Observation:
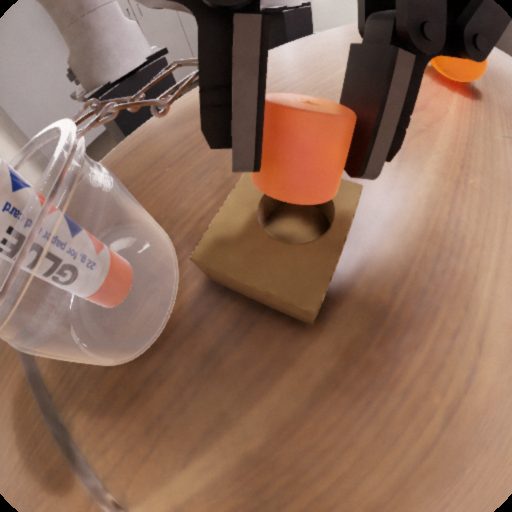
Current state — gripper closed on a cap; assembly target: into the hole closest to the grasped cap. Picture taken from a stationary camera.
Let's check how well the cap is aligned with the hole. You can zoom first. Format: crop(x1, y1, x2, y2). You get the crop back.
crop(190, 90, 400, 300)
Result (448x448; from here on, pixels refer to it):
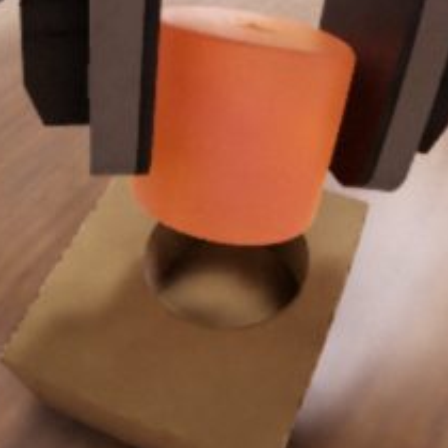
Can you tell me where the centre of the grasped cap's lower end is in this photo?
(223, 191)
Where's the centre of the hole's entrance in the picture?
(226, 253)
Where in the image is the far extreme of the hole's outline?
(222, 191)
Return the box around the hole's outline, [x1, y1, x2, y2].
[143, 192, 309, 326]
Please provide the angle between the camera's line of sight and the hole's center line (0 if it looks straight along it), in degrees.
35.8 degrees
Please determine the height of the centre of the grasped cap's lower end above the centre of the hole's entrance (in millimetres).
15.1 mm
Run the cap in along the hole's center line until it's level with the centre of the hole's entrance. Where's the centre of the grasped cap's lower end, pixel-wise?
(227, 251)
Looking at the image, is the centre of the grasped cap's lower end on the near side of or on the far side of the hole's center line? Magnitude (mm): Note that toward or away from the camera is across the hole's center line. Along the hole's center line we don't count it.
Far side, 0.3 mm
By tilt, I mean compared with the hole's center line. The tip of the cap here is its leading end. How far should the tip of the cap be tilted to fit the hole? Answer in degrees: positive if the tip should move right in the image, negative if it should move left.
+11.9°
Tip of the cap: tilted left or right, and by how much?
Left by 11.9°
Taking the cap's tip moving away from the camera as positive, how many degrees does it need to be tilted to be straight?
18.4°
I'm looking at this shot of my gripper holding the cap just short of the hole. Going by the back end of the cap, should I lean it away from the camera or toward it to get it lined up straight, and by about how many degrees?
Toward the camera, 18.4°
